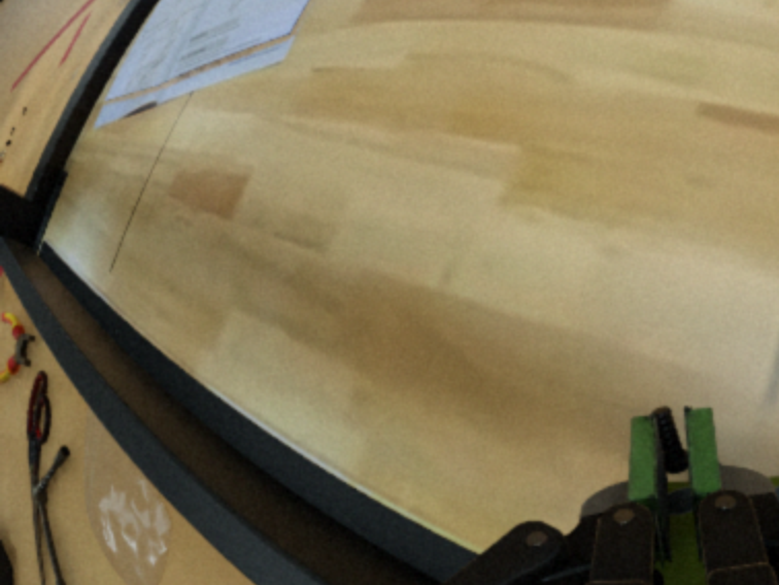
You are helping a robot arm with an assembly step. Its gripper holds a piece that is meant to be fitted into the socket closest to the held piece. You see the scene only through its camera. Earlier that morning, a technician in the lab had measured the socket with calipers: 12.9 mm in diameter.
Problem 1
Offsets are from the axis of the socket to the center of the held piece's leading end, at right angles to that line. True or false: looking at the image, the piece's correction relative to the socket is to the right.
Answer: False
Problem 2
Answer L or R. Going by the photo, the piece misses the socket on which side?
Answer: R
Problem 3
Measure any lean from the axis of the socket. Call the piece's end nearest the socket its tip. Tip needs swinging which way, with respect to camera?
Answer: Away from the camera.
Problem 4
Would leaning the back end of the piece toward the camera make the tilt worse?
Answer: No
